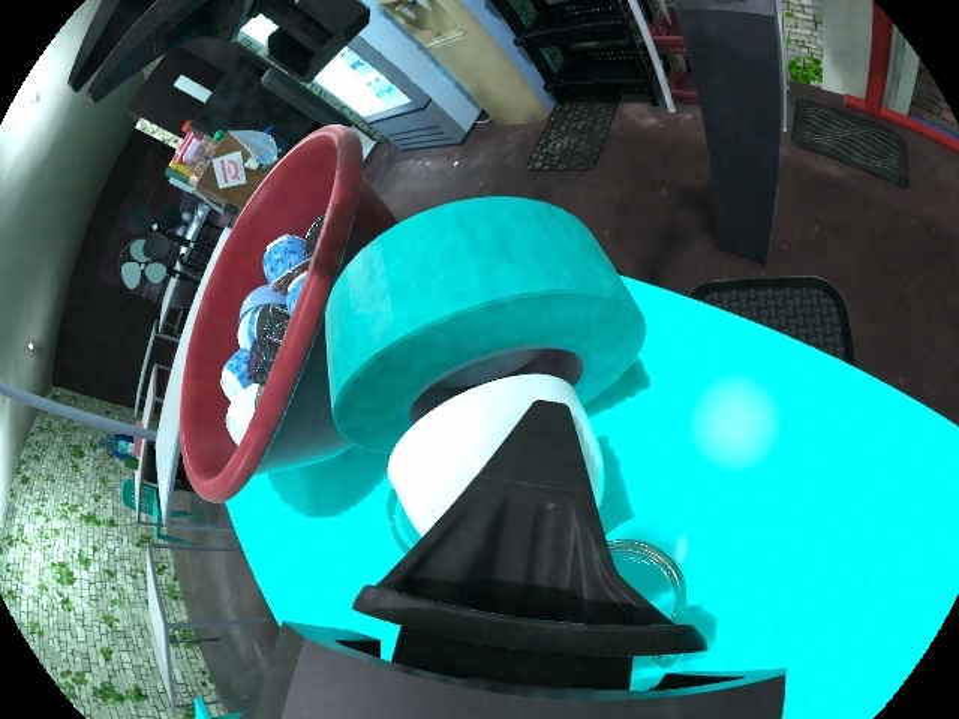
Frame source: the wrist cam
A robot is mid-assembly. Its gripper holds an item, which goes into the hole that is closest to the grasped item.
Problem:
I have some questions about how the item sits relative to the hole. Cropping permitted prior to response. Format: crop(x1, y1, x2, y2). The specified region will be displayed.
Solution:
crop(290, 250, 680, 640)
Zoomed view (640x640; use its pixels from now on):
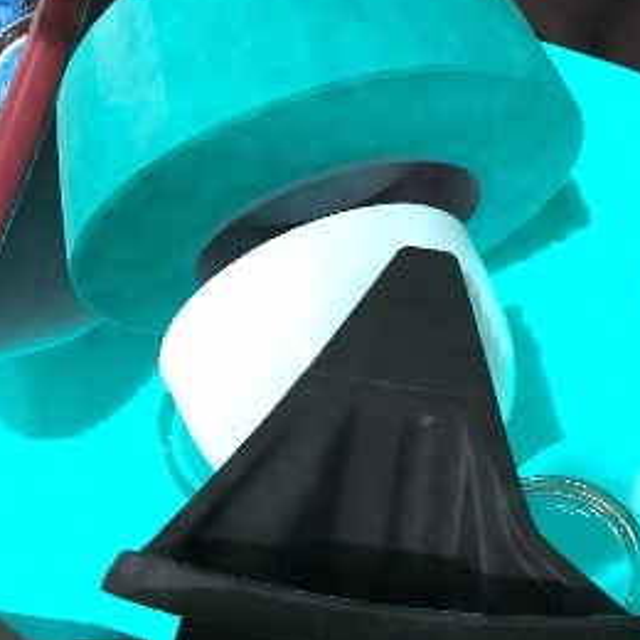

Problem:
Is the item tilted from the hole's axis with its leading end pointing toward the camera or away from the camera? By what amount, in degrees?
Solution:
Away, 13°

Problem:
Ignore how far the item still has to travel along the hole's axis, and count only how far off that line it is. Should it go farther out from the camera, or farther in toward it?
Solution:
Farther out from the camera, 15 mm.

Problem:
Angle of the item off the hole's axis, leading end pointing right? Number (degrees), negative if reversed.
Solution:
-9

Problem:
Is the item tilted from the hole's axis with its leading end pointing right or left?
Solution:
Left
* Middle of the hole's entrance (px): (342, 245)
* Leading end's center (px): (323, 322)
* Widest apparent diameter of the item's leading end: 335 px
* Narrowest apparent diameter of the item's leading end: 159 px
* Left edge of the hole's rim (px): (201, 288)
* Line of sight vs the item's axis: 63°
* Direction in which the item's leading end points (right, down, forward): [-0.38, -0.67, 0.64]
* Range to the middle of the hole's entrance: 17.2 cm
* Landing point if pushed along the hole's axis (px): (298, 237)
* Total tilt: 15°
